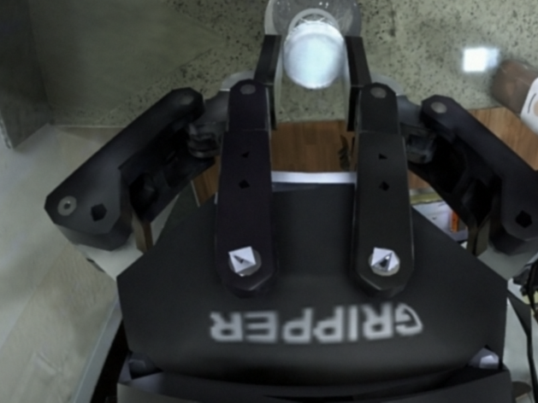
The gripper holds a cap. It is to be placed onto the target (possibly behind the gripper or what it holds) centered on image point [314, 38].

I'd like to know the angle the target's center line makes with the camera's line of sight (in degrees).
12.2
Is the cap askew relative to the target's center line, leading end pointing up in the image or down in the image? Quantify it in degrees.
8.2° up
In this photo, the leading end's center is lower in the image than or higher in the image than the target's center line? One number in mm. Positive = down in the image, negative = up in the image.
+0.2
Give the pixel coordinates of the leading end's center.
(314, 51)
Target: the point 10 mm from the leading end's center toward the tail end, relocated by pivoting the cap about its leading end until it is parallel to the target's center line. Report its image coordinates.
(314, 57)
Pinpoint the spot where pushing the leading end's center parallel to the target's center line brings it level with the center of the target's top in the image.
(314, 38)
